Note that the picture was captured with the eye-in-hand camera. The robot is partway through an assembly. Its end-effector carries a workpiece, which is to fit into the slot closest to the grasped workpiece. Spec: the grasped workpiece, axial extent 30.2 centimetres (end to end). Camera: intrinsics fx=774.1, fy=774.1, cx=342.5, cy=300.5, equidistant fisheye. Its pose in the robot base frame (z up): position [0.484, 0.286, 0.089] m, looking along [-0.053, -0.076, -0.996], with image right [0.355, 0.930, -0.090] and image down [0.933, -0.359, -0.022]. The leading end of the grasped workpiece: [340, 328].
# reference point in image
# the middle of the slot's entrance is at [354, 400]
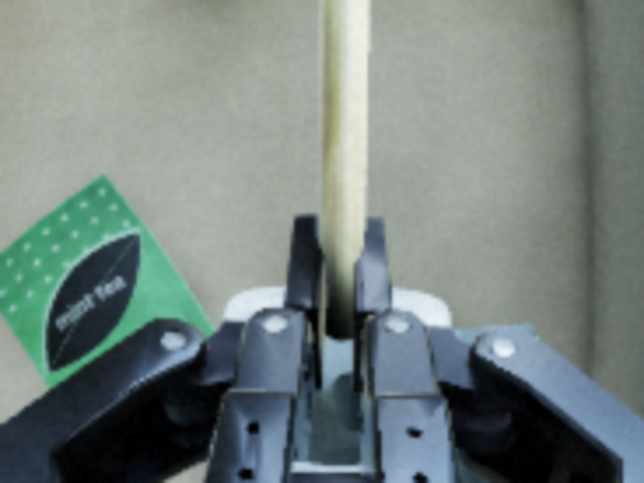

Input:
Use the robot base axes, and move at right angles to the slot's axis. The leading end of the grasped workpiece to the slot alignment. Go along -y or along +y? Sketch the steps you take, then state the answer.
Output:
Move right ≈ 2.3 mm, along [0.30, 0.95, -0.09]
Move farther from the camera ≈ 0.0 mm, along [-0.48, 0.07, -0.88]
y: 2.3 × 0.95 + 0.0 × 0.07 = 2.2 mm
Answer: +y
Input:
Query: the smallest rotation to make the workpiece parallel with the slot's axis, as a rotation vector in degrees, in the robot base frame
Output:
[4, 7, 3]
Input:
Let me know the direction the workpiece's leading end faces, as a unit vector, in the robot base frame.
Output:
[0.86, -0.37, -0.34]
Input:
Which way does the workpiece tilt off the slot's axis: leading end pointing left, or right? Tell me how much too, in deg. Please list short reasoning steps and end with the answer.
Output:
Leading end at [340, 328]
50 mm back along its center line: [342, 105]
If it were straight, that would be at [326, 111]
The difference has a component of 16.3 px right
At about 4.86 px/mm, that's 16.3 / 4.86 = 3.4 mm
Its back end leans asin(3.4 / 50) = 4° that way, so its leading end points left
Answer: 4° left
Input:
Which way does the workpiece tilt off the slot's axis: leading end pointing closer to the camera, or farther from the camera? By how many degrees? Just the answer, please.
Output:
8° closer
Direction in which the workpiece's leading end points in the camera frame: [-0.01, 0.95, 0.32]
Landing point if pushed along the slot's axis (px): [344, 400]
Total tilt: 9°
